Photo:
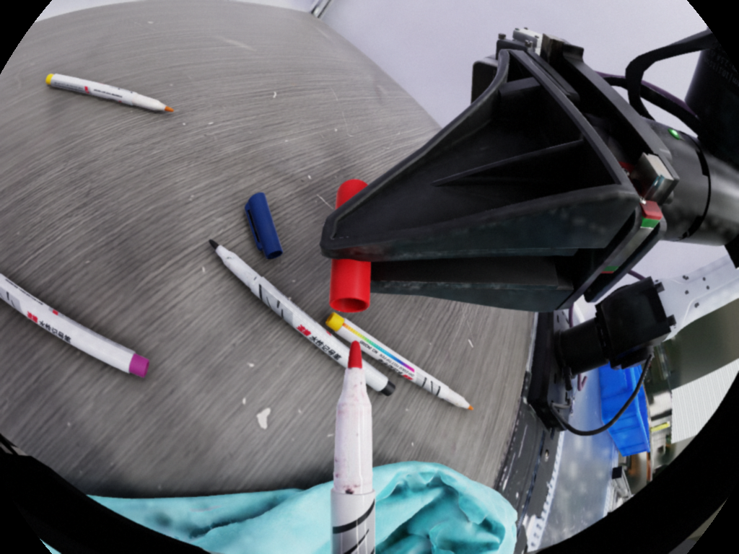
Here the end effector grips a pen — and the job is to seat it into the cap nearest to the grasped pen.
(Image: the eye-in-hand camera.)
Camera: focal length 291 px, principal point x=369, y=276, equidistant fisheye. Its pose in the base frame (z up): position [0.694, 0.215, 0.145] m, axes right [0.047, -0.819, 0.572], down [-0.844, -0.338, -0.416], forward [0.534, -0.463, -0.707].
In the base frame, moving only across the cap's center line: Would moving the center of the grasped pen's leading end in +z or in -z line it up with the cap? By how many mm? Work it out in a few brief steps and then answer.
Move right ≈ -1.9 mm, along [0.04, -0.86, 0.52]
Move away from the camera ≈ 2.1 mm, along [0.07, -0.51, -0.86]
z: -1.9 × 0.52 + 2.1 × -0.86 = -2.8 mm
Answer: -z, 2.8 mm

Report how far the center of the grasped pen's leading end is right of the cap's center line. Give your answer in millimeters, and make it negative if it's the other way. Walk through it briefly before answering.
Leading end at x=355, y=340, cap at x=349, y=305
Gap along the axis ≈ 10.2 mm
Pushed straight in, it lands at x=356, y=302
Its miss has a component of 7.2 px right
Scale that way ≈ 3.83 px/mm
Offset = 7.2 / 3.83 = 1.9 mm
Answer: 1.9

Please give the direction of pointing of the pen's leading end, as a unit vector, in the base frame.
[1.00, 0.07, 0.03]

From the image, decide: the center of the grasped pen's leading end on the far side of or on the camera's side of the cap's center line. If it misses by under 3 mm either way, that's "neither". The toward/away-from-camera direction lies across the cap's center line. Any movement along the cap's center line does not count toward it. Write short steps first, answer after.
Leading end at x=355, y=340, cap at x=349, y=305
Gap along the axis ≈ 10.2 mm
Pushed straight in, it lands at x=356, y=302
Its miss has a component of 3.2 px towards the camera
Scale that way ≈ 1.49 px/mm
Offset = 3.2 / 1.49 = 2.1 mm
Answer: neither

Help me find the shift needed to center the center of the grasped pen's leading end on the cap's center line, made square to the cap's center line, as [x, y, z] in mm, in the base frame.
[0.1, 0.5, -2.8]

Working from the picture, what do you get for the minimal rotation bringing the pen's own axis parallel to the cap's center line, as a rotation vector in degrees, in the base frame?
[0, 0, 0]

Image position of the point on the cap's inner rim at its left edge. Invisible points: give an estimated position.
x=332, y=305

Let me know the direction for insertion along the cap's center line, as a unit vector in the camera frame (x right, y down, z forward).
[0.01, -0.88, 0.48]

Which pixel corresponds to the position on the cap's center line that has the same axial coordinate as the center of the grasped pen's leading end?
x=347, y=342
